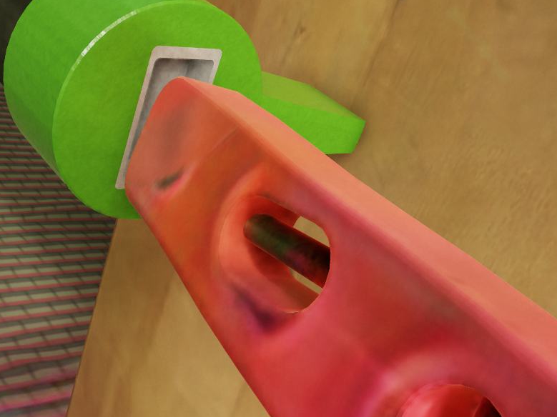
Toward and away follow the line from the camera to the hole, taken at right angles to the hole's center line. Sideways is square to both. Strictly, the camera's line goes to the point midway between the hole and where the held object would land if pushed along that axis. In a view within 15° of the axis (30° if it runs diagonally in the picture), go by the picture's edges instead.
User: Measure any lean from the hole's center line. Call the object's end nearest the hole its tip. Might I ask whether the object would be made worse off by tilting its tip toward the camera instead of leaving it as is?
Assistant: No
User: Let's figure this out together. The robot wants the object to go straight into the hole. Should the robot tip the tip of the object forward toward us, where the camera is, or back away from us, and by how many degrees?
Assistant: Forward toward us, 13 degrees.
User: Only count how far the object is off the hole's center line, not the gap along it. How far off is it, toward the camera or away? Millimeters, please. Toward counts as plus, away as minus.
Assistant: +10 mm
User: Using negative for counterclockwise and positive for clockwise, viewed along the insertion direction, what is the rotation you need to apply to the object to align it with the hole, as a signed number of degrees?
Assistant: -10°
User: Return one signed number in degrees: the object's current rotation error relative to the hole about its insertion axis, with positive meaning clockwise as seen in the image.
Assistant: 10
